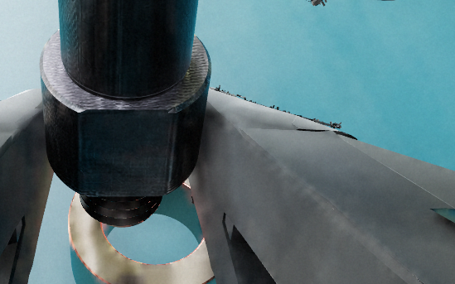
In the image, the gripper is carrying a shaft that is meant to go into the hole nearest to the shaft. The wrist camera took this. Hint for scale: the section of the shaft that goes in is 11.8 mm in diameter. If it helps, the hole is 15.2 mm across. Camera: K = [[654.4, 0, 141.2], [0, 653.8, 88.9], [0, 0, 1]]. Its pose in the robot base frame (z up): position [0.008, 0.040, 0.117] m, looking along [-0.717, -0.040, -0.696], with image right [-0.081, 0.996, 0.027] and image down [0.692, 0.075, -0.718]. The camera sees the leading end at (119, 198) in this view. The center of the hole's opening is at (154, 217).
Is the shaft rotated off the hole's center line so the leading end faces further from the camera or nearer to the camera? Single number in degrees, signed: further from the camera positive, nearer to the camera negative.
-1

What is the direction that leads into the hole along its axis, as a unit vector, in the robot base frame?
[0.00, 0.00, -1.00]

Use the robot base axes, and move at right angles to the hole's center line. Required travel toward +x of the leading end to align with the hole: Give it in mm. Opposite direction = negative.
1

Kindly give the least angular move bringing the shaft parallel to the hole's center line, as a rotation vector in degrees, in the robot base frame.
[1, 1, 0]

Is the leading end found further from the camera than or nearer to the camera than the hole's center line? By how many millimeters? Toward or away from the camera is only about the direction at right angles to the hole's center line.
further, 2 mm

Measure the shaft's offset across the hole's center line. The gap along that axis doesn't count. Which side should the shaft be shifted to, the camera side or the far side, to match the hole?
The camera side, 2 mm.

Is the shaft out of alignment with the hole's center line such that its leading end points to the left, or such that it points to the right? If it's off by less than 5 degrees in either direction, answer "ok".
ok
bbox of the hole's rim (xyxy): [101, 175, 206, 264]
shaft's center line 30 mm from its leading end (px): (125, 34)
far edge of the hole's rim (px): (154, 175)
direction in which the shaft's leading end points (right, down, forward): [-0.05, 0.73, 0.68]
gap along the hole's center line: 2 mm
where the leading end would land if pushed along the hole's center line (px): (119, 207)
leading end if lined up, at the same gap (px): (155, 208)
